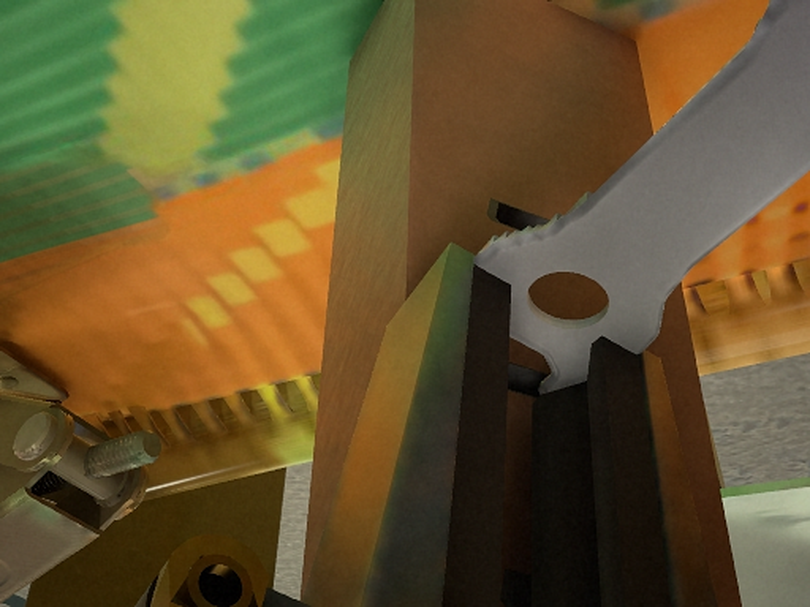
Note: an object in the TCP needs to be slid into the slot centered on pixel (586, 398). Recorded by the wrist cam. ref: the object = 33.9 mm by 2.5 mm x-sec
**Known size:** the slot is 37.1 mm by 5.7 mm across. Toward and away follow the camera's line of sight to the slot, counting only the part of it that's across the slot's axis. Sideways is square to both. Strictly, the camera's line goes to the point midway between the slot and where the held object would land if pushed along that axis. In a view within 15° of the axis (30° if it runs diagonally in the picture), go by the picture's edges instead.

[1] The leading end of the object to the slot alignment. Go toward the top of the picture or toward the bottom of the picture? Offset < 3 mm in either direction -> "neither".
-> down

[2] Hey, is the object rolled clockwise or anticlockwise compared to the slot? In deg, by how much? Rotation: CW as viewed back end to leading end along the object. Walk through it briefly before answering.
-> Across its leading end, its midline runs from [421, 331] to [552, 401]
Matched to the slot, that would run from [419, 345] to [553, 387]
So it's rolled about 13° clockwise
Answer: clockwise, 13°

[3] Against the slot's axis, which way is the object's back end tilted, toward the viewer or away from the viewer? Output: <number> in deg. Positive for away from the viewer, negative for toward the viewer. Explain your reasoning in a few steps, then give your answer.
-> If it were straight, the object would be seen about 44° from end-on
It's seen about 45° from end-on
Its back end leans 45 - 44 = 1° away from the viewer, so its leading end points toward the viewer
Answer: 1

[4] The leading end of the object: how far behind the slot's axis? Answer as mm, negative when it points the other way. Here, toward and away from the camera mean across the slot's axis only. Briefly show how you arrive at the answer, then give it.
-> Leading end at [488, 366], slot at [586, 398]
Gap along the axis ≈ 0.9 mm
Pushed straight in, it lands at [486, 369]
Its miss has a component of 57.4 px toward the viewer
Scale that way ≈ 3.79 px/mm
Offset = 57.4 / 3.79 = 15.1 mm
Answer: -15.1

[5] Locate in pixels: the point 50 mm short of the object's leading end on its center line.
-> [673, 201]

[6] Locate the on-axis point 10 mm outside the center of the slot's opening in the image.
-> [618, 374]

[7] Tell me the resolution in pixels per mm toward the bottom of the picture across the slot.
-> 5.4

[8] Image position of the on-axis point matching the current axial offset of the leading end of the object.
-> [588, 396]
